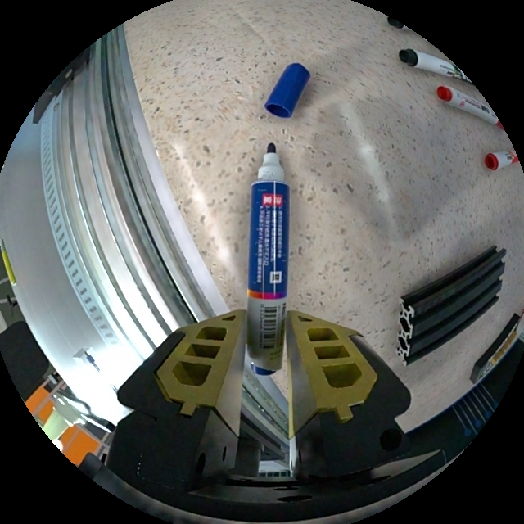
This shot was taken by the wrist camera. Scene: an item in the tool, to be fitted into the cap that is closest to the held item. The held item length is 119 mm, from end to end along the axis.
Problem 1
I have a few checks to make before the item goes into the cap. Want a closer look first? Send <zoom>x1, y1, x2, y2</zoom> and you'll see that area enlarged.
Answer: <zoom>220, 80, 360, 220</zoom>
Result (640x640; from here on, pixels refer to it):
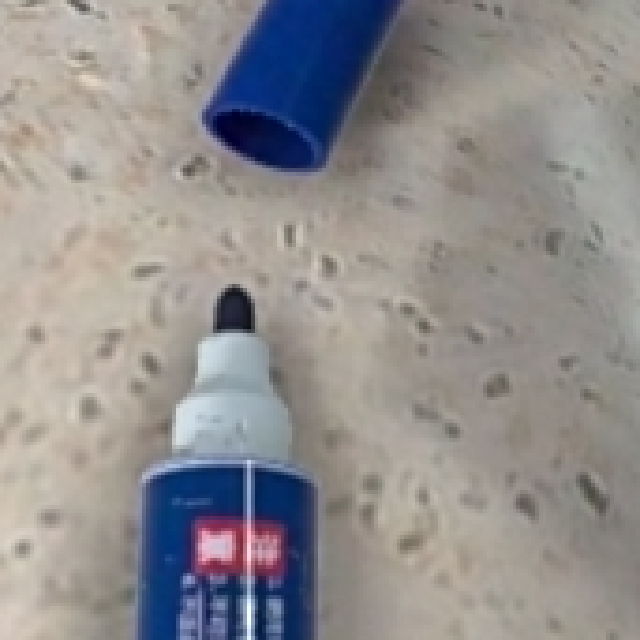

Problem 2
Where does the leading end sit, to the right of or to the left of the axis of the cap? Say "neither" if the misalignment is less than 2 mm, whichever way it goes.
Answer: right

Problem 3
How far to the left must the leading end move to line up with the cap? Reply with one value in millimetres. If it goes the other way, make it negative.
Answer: 4.2

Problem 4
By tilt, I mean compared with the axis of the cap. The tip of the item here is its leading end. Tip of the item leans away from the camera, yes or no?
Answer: Yes

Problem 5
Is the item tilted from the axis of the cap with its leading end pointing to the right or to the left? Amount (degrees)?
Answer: 18.7 deg left

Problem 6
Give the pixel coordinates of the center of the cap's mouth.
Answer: [263, 139]

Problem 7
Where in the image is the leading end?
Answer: [235, 286]

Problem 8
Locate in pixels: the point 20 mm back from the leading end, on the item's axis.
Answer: [231, 448]

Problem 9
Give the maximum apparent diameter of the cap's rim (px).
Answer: 108

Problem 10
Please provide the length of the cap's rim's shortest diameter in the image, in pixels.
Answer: 45

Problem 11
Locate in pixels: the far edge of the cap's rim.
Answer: [255, 159]

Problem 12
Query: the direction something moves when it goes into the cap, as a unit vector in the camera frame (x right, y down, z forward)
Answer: [0.38, -0.88, -0.28]

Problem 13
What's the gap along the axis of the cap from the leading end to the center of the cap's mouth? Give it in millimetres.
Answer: 19.6 mm

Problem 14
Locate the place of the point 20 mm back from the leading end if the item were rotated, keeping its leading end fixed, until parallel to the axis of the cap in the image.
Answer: [165, 443]

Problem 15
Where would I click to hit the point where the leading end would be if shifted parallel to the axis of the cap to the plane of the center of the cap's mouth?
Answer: [299, 151]

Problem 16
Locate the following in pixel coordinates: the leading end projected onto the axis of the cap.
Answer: [198, 274]

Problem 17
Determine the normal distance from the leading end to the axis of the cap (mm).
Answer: 4.3
